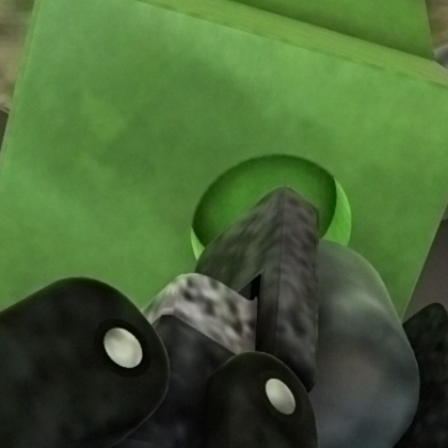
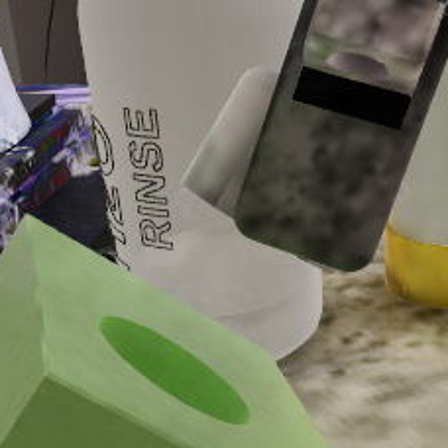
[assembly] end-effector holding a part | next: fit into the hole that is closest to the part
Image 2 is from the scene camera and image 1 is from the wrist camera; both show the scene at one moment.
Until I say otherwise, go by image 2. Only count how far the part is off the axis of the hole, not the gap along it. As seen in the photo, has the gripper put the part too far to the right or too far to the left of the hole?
It has put it too far to the left.
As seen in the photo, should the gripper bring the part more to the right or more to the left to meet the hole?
It should bring it more to the right.
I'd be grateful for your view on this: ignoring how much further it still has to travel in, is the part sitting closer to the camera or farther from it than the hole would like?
closer
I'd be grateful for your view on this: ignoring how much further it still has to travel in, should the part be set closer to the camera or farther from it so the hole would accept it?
farther
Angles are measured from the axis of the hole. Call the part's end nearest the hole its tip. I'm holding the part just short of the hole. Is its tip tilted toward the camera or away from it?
Toward the camera.
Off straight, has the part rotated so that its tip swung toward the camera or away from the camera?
Toward the camera
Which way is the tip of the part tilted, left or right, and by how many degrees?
Right, 3 degrees
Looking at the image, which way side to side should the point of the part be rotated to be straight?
Left
